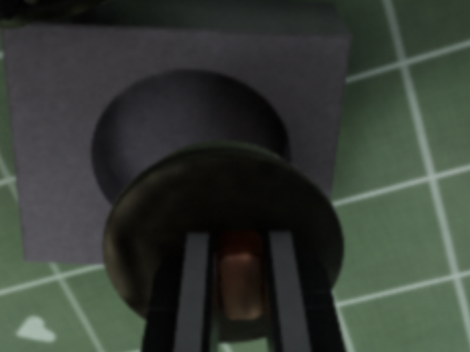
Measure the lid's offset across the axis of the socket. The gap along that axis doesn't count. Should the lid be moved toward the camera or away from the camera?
toward the camera

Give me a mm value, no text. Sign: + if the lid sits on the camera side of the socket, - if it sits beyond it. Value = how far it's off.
-2.7

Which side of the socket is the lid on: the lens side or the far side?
the far side

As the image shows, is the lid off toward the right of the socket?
Yes

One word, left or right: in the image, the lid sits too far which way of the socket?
right
